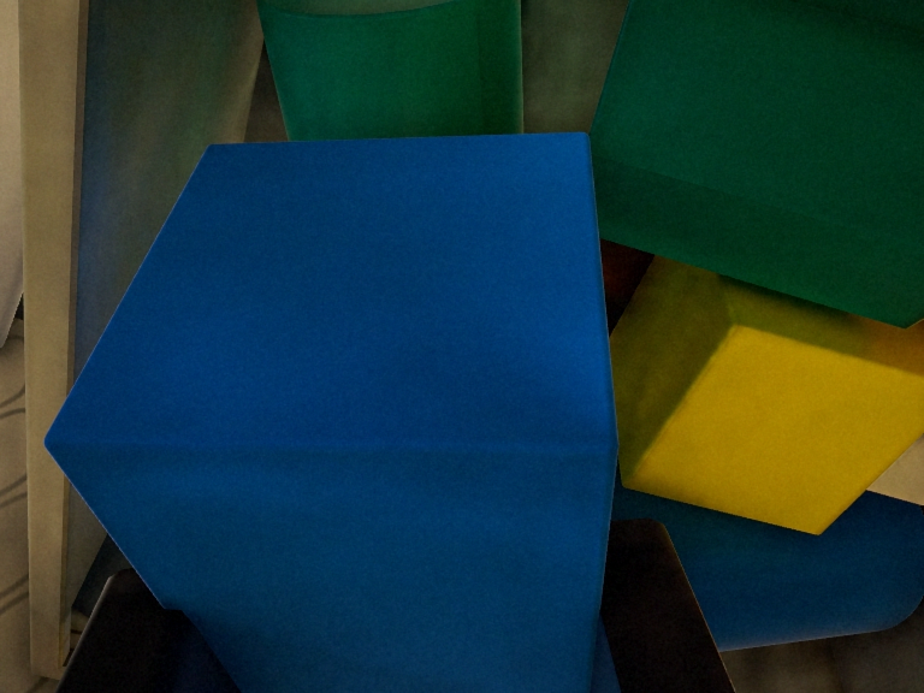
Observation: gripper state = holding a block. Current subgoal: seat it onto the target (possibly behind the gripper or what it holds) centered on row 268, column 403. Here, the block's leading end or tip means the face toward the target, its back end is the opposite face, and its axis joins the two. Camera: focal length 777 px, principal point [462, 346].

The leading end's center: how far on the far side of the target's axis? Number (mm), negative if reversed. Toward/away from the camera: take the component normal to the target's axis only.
0.1

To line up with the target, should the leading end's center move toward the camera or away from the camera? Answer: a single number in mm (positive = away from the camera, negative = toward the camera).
-0.1

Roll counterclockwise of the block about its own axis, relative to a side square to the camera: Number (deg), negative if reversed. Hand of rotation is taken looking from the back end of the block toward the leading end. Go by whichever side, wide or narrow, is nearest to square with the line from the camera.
10

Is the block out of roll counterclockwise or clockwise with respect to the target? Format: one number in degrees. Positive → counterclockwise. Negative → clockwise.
-1

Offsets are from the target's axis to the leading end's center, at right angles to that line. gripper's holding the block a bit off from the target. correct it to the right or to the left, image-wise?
to the left

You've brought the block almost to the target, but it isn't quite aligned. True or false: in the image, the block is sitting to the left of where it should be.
False

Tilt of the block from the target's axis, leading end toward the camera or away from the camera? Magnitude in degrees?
toward, 5°

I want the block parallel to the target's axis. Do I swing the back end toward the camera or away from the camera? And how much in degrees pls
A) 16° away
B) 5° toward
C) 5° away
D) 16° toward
B
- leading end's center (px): [432, 394]
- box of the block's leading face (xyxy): [205, 128, 589, 548]
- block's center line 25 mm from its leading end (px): [403, 633]
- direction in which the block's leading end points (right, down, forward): [0.06, -0.71, 0.70]
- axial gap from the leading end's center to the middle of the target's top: 20.6 mm
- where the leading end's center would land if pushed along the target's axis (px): [447, 276]
